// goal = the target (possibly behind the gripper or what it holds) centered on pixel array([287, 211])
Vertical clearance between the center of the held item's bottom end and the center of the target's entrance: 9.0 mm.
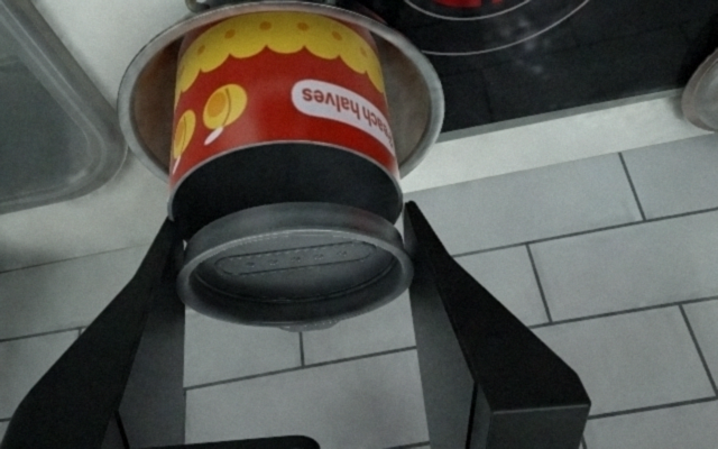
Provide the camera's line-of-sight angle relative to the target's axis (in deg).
57
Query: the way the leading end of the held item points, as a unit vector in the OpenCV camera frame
[-0.10, -0.88, 0.47]
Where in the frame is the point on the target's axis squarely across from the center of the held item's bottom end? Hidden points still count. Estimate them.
(289,239)
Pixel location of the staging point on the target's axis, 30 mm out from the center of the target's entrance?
(294,309)
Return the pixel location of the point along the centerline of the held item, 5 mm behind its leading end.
(296,270)
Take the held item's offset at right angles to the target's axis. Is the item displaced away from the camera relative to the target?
Yes
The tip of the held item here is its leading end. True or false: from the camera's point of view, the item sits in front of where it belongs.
False
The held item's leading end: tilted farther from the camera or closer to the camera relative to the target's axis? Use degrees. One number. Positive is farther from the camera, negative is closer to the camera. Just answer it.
-4
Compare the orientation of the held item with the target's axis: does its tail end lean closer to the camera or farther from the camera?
Farther
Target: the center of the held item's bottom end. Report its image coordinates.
(295,254)
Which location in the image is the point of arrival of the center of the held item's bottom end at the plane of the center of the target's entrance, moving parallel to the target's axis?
(293,227)
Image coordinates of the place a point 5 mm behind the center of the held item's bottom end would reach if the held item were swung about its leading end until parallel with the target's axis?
(296,269)
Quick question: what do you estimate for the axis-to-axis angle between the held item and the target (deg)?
4
